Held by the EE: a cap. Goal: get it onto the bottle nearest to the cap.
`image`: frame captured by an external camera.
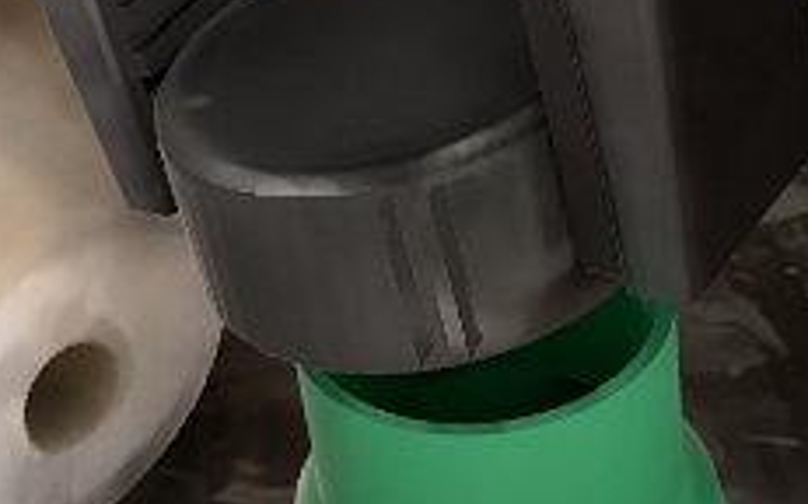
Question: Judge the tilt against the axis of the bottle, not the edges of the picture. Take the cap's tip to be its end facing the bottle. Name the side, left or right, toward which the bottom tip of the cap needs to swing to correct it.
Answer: left
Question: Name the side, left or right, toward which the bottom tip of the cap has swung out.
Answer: right
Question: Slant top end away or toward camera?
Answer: toward
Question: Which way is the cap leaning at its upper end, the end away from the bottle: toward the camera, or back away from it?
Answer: Back away from it
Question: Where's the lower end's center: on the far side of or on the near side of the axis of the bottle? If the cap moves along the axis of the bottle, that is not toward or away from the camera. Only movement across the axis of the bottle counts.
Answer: Far side
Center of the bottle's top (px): (476, 307)
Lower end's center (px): (427, 228)
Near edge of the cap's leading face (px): (443, 370)
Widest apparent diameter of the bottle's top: 388 px
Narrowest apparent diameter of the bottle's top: 239 px
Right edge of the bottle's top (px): (675, 284)
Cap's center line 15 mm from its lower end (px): (385, 72)
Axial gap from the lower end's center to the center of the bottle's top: 2.8 mm
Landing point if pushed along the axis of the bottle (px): (431, 255)
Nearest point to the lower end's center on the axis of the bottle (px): (472, 280)
